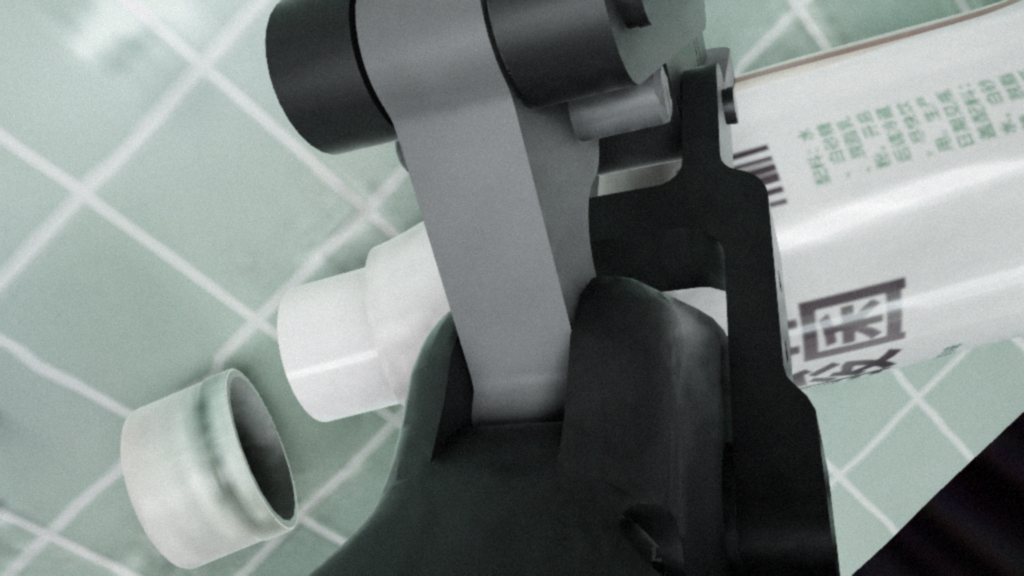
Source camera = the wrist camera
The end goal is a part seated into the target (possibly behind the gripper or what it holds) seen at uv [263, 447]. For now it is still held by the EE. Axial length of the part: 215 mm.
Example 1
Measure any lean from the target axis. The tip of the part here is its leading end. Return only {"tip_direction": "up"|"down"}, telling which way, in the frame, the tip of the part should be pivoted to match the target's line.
{"tip_direction": "down"}
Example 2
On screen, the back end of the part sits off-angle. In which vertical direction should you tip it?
Up
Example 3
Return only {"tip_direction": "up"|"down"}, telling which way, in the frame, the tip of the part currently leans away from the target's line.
{"tip_direction": "up"}
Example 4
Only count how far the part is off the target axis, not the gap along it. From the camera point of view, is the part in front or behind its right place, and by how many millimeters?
In front, 5 mm
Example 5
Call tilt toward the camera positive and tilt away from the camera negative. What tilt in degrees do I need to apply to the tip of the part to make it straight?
+16°
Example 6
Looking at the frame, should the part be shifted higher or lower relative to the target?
Lower
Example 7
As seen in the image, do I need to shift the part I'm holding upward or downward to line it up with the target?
downward
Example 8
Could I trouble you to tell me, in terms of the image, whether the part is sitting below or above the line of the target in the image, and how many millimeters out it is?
Above, 15 mm
